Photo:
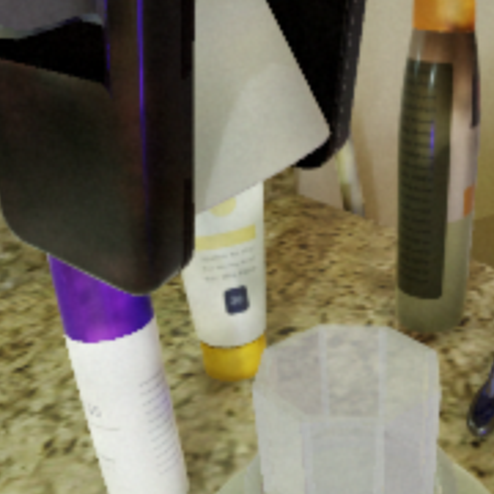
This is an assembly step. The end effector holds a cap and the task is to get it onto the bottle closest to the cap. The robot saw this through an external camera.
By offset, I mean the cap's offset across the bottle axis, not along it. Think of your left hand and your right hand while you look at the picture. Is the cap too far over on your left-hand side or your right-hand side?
It's too far over on the left-hand side.
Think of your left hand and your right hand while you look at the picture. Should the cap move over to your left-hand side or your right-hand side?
It should move over to the right-hand side.
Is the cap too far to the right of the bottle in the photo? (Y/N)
N
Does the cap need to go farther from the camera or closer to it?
Closer to the camera, by 6 mm.
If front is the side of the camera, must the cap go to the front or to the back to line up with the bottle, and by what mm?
To the front, 6 mm.
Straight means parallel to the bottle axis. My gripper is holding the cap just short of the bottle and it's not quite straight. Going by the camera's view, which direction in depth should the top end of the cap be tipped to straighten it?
Toward the camera
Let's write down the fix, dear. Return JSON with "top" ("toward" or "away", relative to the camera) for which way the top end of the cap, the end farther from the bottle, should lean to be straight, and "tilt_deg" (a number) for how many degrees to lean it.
{"top": "toward", "tilt_deg": 7}
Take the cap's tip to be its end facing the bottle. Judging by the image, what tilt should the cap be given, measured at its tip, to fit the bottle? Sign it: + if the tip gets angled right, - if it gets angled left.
-21°
